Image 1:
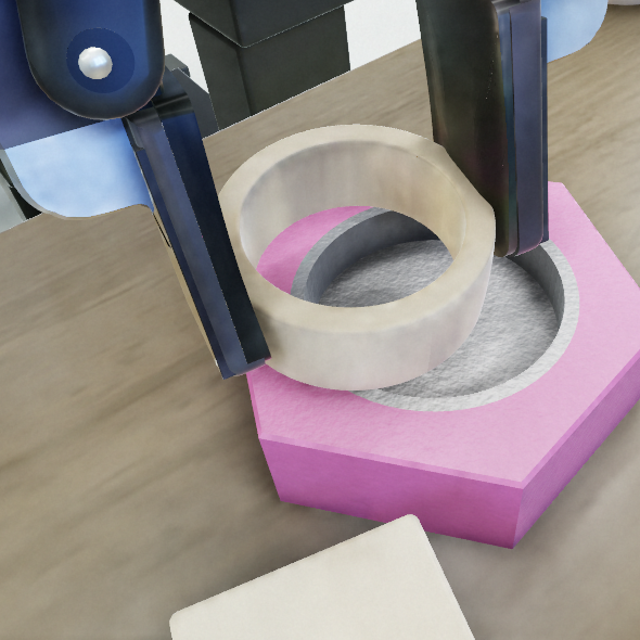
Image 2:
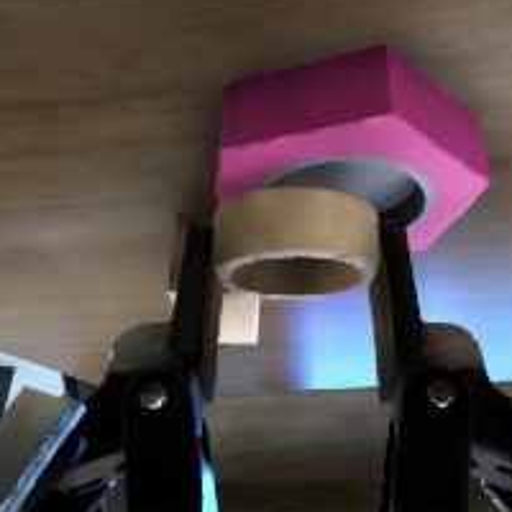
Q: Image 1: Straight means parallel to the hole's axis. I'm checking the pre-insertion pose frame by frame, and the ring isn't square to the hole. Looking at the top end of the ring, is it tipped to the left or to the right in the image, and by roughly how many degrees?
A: To the right, about 3°
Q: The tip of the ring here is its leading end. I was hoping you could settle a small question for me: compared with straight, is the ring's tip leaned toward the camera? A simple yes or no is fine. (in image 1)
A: No
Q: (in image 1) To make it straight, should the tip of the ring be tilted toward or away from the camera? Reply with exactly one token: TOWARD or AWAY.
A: TOWARD
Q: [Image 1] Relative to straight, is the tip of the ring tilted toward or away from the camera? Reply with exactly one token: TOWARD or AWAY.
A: AWAY
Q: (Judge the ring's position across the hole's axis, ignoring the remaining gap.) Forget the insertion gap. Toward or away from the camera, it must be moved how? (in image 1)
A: Away from the camera
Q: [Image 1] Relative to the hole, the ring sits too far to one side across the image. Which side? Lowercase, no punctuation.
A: left
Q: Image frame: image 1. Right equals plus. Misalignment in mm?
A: -12.3 mm
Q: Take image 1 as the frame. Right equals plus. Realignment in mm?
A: 12.3 mm
